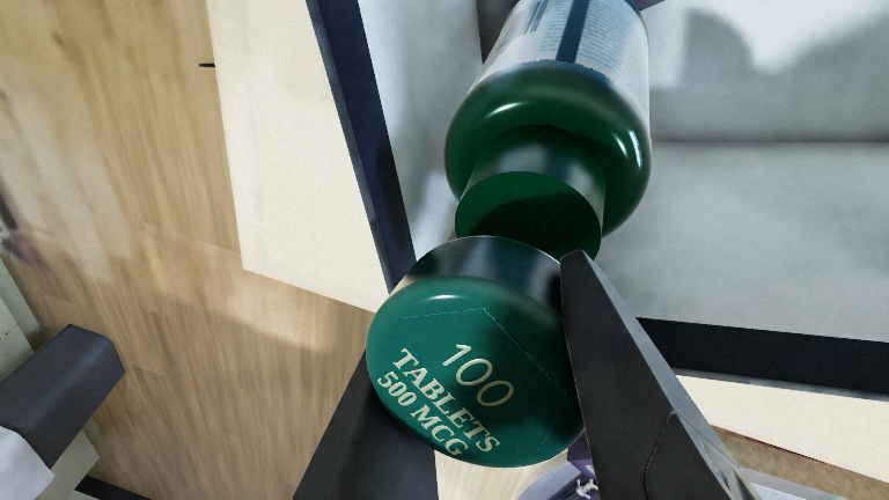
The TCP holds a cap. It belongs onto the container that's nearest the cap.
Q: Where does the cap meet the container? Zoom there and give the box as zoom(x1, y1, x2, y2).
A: zoom(320, 80, 740, 500)
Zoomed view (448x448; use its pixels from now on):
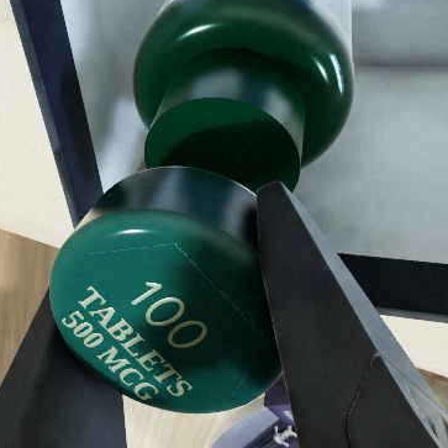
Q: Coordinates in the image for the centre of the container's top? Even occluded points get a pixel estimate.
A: [219, 164]
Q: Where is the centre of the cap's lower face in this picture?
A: [186, 262]
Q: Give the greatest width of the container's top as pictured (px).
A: 159 px
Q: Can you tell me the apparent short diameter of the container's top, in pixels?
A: 122 px
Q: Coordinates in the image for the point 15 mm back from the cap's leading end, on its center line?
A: [165, 315]
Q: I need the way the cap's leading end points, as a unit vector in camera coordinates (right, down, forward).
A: [0.31, -0.44, 0.84]
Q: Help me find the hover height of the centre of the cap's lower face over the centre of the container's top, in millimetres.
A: 20.2 mm
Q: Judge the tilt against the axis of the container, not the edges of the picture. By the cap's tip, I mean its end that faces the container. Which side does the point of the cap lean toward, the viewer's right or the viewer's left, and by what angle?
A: The viewer's right, 4°
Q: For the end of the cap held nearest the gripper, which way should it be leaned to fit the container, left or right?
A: right
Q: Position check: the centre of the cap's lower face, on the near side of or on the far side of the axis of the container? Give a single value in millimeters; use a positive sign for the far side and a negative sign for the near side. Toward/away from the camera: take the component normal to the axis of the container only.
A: 7.7
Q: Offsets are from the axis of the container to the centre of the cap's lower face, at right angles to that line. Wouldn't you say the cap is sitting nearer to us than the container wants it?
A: No
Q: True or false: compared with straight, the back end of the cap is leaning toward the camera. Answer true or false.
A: true
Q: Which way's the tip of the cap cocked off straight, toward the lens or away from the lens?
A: Away
